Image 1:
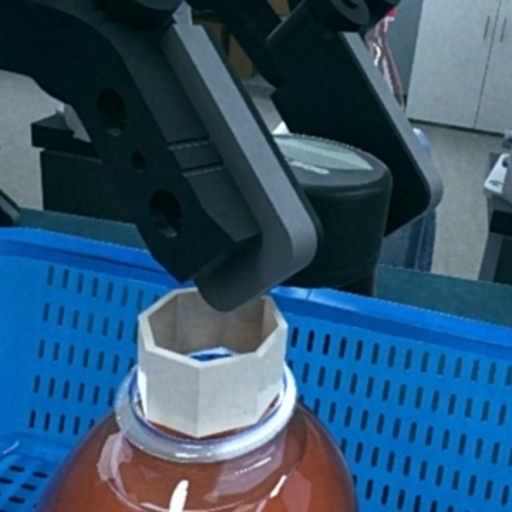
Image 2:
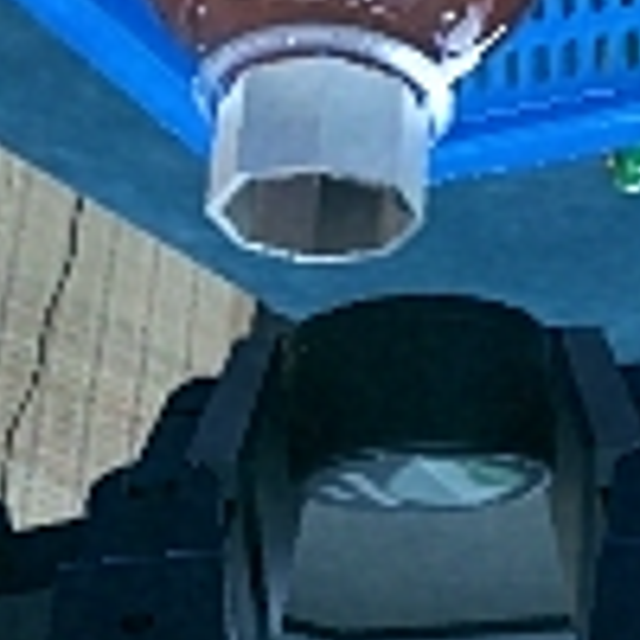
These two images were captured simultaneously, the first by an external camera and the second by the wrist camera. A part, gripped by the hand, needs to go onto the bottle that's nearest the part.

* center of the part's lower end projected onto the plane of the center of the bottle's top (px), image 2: (420, 242)

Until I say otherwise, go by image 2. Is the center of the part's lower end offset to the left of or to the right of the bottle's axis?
right

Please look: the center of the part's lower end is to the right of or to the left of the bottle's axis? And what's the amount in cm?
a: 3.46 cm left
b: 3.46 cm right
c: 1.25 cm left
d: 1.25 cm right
d
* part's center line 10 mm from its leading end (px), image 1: (302, 195)
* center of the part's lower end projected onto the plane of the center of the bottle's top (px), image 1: (288, 308)
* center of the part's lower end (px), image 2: (416, 343)
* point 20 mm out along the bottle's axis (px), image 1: (220, 218)
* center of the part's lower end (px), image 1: (294, 247)

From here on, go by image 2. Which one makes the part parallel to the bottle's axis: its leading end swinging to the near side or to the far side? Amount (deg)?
0 deg

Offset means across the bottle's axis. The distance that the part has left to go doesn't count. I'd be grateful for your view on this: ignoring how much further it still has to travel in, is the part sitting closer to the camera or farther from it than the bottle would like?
farther

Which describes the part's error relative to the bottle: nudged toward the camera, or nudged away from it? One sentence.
It's nudged away from the camera.
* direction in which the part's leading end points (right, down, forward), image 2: [-0.05, -0.93, 0.36]
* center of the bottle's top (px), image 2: (315, 218)
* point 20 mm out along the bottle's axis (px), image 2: (303, 381)
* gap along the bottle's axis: 1.29 cm

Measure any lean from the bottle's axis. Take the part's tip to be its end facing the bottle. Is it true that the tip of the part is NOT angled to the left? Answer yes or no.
no
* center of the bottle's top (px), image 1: (215, 321)

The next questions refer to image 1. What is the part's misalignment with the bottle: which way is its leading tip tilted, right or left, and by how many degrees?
Left, 3 degrees

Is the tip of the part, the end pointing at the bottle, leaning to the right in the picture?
No
